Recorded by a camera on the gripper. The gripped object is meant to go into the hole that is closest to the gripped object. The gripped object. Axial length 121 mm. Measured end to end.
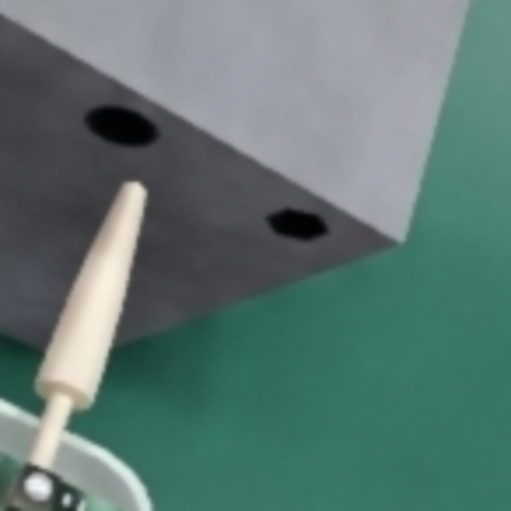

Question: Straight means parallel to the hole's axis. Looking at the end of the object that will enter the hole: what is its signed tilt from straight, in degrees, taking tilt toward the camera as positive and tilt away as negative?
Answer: -5°
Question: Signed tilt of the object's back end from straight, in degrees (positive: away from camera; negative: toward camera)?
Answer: -5°
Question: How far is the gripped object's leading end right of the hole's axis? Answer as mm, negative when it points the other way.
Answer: +3
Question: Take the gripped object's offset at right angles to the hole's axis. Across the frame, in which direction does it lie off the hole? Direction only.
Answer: right
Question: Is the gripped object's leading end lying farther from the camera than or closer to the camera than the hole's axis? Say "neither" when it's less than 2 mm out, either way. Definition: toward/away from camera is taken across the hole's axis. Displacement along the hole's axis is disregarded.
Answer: closer
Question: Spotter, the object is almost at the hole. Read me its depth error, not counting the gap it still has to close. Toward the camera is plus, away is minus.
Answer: +6 mm
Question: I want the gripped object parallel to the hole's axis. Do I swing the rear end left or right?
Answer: right
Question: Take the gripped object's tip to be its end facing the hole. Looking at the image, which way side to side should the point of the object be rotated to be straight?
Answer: Left
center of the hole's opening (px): (121, 126)
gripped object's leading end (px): (134, 189)
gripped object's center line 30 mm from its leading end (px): (46, 441)
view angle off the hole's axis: 63 deg
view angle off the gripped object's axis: 60 deg
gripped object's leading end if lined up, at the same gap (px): (101, 205)
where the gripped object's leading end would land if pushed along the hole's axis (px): (155, 108)
